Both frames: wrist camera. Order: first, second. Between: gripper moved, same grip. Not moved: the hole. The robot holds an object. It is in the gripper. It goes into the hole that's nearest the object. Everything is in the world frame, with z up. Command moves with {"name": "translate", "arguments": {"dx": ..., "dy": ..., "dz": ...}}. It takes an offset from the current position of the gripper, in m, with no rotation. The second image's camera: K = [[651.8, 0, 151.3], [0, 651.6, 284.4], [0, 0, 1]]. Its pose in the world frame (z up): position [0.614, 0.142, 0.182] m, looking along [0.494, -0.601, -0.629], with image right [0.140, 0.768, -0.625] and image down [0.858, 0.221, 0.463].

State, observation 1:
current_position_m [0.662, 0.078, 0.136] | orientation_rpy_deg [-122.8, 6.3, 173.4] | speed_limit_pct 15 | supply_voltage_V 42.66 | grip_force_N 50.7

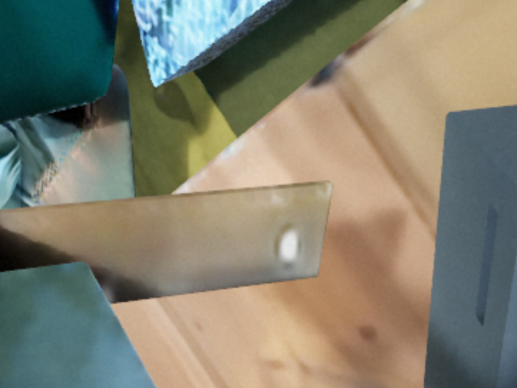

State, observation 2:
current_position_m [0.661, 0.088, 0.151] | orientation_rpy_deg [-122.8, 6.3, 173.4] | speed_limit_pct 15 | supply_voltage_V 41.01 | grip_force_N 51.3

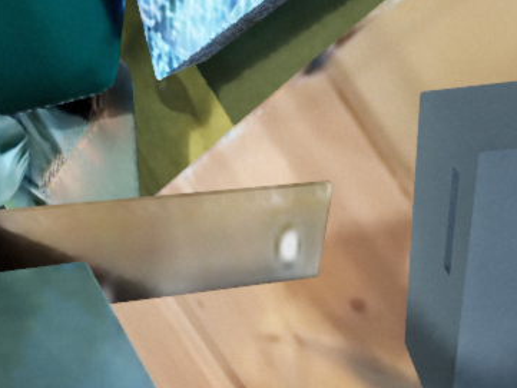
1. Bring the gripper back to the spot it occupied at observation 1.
{"name": "translate", "arguments": {"dx": 0.001, "dy": -0.010, "dz": -0.015}}

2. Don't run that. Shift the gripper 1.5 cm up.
{"name": "translate", "arguments": {"dx": 0.000, "dy": 0.000, "dz": 0.015}}

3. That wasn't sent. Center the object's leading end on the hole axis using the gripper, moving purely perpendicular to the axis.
{"name": "translate", "arguments": {"dx": 0.001, "dy": 0.000, "dz": 0.000}}
